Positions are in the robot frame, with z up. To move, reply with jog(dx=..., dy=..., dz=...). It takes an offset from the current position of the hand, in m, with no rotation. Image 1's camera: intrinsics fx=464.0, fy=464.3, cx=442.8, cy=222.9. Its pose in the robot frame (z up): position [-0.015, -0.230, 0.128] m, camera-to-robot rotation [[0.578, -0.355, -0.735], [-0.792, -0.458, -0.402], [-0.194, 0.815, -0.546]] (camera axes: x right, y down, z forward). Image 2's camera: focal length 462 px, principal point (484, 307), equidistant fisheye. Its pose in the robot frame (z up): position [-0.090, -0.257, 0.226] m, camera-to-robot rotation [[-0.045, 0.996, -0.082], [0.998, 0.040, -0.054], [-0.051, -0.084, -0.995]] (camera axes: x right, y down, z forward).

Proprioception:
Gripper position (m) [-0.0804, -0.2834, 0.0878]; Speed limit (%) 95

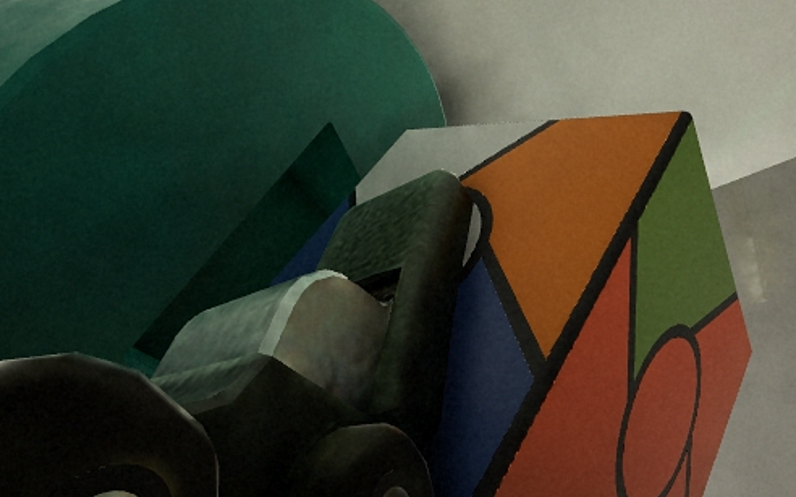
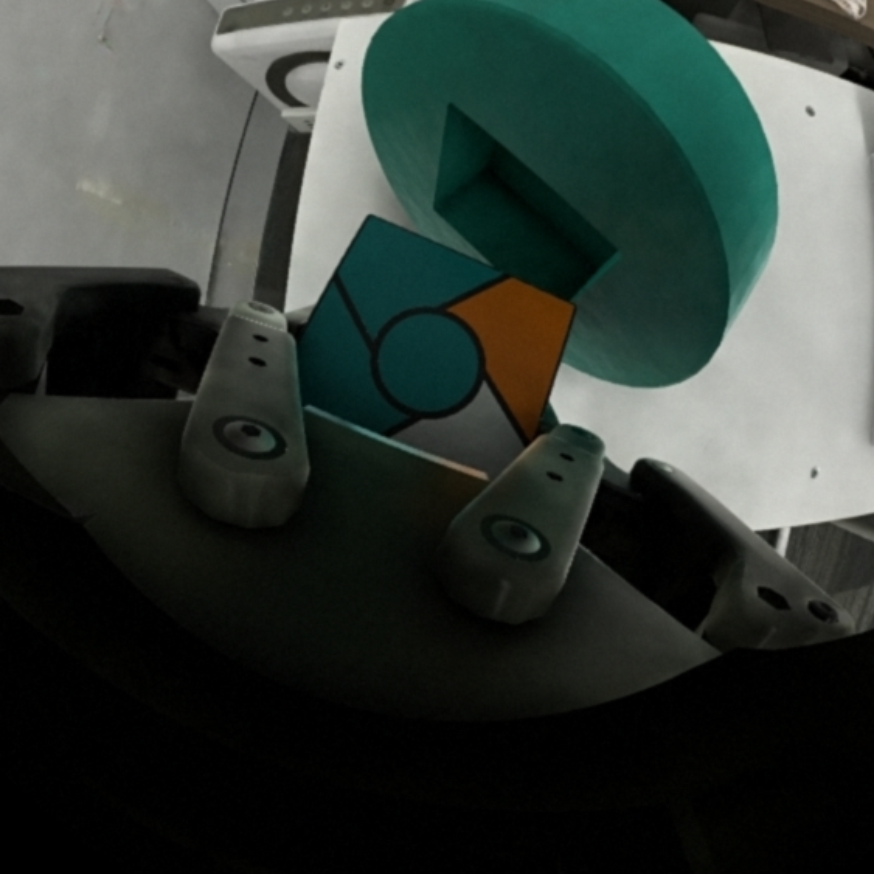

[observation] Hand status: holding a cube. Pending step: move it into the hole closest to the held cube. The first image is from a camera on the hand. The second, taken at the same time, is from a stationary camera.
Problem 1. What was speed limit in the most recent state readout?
95%
